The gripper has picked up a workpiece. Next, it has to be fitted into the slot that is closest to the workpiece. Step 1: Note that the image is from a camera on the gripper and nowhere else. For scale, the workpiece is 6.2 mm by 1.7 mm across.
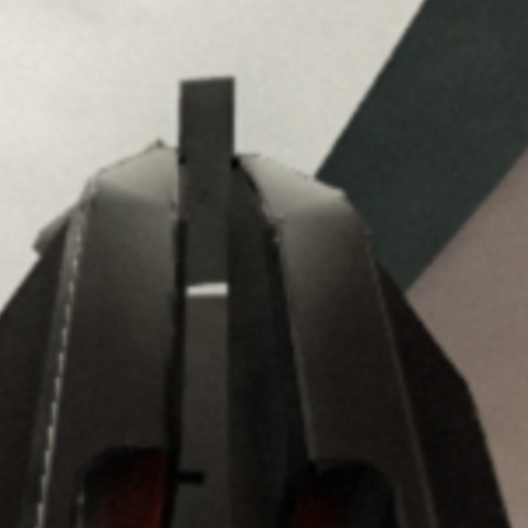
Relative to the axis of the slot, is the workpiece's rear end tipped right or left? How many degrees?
Left, 1 deg
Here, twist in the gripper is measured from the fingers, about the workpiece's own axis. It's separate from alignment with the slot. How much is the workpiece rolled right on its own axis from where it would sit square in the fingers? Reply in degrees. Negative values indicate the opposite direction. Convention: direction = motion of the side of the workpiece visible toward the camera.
6
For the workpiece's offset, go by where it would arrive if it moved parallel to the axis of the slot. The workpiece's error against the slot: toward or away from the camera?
Away
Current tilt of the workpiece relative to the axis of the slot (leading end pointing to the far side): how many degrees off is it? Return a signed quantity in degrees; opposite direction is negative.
-5
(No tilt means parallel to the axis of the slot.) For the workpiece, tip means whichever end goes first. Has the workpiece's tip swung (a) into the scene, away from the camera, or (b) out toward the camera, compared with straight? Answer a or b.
b
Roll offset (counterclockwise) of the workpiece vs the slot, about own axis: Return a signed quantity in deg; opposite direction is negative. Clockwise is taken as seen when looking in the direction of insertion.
7
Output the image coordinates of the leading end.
(204, 283)
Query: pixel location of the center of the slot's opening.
(173, 477)
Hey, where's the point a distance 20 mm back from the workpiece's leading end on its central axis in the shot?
(204, 109)
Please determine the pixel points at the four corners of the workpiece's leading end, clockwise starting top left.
(176, 282), (229, 279), (231, 285), (178, 287)
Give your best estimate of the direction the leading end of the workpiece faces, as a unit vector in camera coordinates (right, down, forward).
[0.01, 0.98, 0.21]
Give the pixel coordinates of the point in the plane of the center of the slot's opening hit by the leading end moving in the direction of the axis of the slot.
(198, 430)
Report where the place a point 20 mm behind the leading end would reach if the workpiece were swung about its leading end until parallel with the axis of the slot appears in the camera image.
(209, 114)
